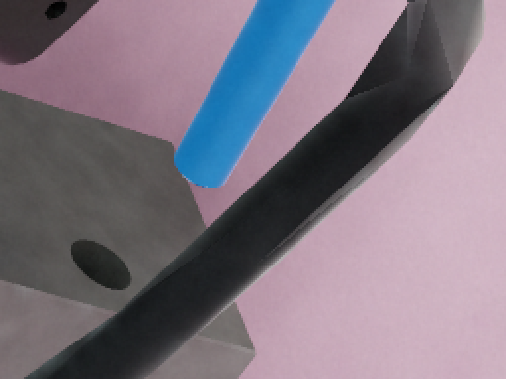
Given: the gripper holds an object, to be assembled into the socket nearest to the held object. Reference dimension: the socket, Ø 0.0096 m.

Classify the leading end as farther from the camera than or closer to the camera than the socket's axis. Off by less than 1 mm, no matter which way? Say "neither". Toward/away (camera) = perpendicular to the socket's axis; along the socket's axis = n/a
closer
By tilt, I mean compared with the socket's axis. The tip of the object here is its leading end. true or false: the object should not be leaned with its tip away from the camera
true
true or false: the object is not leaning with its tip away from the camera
false
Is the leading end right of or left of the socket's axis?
right
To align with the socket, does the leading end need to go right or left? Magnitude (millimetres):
left, 3.0 mm
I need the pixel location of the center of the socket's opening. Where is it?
[101, 264]
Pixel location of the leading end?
[198, 171]
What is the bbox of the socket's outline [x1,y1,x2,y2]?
[70, 239, 131, 290]
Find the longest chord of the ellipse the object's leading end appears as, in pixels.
59 px
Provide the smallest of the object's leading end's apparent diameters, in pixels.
33 px
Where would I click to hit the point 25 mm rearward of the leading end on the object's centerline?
[277, 32]
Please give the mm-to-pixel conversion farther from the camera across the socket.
3.6
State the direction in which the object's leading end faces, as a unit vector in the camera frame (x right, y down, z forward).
[-0.42, 0.73, 0.54]
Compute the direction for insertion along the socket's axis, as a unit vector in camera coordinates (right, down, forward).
[-0.53, 0.72, 0.44]
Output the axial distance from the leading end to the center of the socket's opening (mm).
23.2 mm
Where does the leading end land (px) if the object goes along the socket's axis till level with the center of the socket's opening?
[107, 293]
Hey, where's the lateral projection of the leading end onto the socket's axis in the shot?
[191, 143]
